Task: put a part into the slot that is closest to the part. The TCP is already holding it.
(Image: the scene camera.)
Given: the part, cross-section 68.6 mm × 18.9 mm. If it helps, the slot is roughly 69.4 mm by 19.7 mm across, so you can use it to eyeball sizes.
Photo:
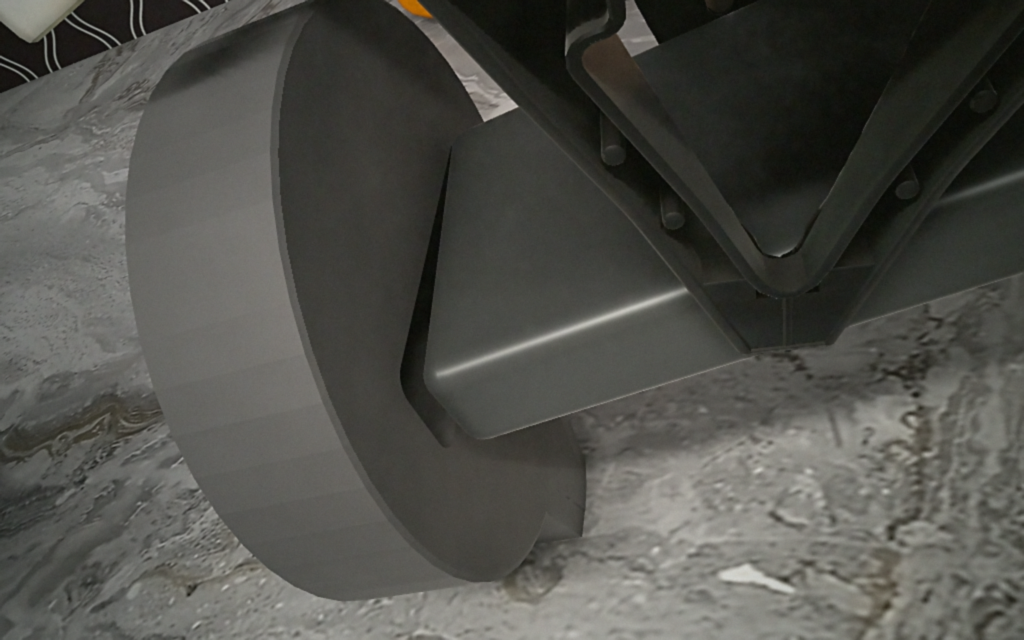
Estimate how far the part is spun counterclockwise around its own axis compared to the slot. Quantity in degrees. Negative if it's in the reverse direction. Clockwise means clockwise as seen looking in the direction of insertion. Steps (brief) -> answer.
Across its leading end, its midline runs from [433, 244] to [480, 305]
Matched to the slot, that would run from [433, 243] to [480, 306]
So it's rolled about 1° counterclockwise
=> 1
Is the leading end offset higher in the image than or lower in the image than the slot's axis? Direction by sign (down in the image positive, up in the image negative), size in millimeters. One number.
-0.7
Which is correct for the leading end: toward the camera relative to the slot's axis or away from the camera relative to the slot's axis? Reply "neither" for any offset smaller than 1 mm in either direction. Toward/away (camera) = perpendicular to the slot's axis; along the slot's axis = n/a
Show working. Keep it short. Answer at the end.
Leading end at [457, 275], slot at [452, 281]
Gap along the axis ≈ 3.8 mm
Pushed straight in, it lands at [439, 280]
Its miss has a component of 12.1 px toward the camera
Scale that way ≈ 2.08 px/mm
Offset = 12.1 / 2.08 = 5.8 mm
=> toward
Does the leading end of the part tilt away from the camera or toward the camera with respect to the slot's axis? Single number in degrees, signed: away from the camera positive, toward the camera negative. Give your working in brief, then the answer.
If it were straight, the part would be seen about 68° from end-on
It's seen about 67° from end-on
Its tail end leans 68 - 67 = 1° toward the camera, so its leading end points away from the camera
=> 1
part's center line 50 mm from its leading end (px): [718, 176]
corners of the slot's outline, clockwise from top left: [453, 136], [491, 206], [450, 457], [396, 385]
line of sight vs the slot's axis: 67 degrees
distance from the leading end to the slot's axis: 5.9 mm
